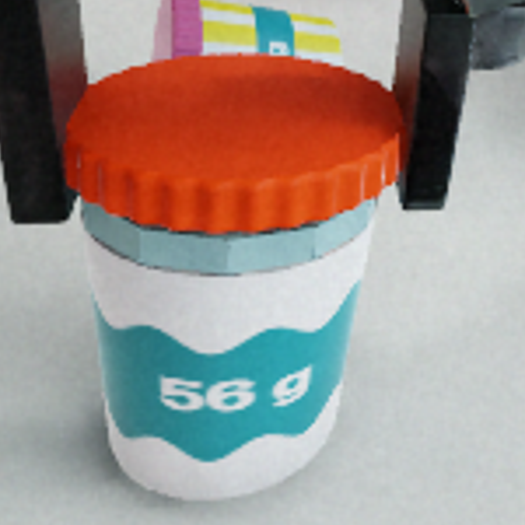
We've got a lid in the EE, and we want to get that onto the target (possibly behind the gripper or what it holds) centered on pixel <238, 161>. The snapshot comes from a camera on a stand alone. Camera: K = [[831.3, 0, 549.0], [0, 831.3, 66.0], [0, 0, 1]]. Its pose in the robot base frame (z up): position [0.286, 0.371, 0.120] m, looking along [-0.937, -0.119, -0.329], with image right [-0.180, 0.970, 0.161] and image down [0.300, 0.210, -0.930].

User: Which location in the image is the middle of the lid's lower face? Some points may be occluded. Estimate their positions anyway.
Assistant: (245, 150)

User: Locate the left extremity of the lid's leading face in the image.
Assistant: (62, 153)

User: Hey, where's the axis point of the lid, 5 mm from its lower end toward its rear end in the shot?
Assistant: (245, 122)

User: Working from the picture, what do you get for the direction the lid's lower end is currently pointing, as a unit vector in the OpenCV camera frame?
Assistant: [-0.13, 0.94, 0.33]

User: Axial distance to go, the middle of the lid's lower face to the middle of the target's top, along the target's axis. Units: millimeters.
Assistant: 2 mm

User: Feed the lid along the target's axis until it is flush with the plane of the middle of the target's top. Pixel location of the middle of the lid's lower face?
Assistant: (244, 159)

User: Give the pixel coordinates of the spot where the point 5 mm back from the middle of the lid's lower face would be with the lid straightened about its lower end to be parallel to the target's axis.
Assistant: (246, 122)

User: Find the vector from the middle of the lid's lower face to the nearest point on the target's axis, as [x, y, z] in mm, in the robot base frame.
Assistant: [1.0, -0.4, 0.0]

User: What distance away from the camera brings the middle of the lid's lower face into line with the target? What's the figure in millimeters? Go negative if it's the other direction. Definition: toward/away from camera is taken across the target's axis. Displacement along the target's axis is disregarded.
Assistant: -1

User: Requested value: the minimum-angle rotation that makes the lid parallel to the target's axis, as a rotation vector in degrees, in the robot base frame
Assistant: [-2, 0, 0]

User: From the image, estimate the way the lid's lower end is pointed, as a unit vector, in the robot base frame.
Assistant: [0.00, 0.03, -1.00]

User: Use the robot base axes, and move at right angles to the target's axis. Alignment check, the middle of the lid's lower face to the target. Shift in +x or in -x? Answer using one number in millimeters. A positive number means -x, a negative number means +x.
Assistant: -1

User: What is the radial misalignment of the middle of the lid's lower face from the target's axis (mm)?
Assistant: 1 mm
